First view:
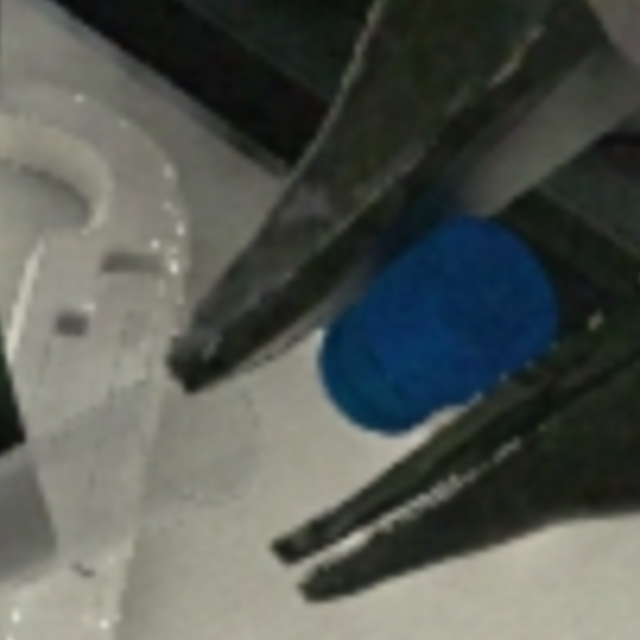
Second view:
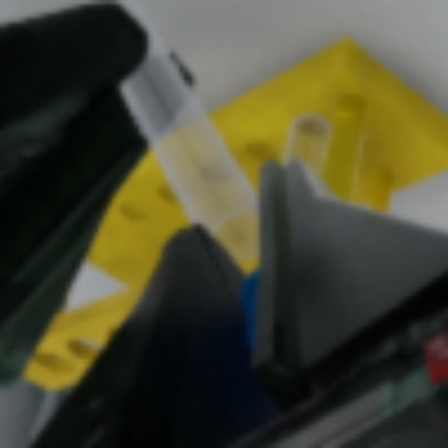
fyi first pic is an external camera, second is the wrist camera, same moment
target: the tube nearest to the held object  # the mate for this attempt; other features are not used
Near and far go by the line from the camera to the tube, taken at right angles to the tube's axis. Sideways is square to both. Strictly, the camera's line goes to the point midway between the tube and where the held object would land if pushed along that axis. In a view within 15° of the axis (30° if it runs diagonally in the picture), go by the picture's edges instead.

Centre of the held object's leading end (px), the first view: [366, 379]
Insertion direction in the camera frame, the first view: [-0.58, 0.21, 0.79]
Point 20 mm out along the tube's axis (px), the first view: [337, 367]
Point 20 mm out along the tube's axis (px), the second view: [293, 324]
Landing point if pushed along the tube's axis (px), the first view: [261, 428]
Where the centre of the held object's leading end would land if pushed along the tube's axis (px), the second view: [232, 214]
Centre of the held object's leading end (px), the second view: [273, 282]
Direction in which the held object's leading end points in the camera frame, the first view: [-0.59, 0.35, 0.73]
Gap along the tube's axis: 1.5 cm
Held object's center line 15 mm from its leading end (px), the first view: [478, 301]
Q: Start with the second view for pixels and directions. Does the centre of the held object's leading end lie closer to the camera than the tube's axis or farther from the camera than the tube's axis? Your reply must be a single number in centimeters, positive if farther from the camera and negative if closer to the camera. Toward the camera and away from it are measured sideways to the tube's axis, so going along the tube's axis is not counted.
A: -0.6
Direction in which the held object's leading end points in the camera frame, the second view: [-0.30, -0.51, 0.81]
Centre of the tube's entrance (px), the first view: [202, 431]
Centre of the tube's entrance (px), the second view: [240, 236]
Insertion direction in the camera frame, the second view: [-0.44, -0.50, 0.75]
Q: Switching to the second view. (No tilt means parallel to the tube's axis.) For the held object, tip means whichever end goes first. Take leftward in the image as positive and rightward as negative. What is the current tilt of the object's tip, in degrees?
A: -8°
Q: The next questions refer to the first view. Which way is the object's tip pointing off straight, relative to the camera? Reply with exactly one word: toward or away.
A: toward
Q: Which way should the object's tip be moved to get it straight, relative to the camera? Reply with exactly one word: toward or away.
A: away
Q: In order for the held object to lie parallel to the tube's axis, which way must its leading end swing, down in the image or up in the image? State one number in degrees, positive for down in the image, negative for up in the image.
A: -7
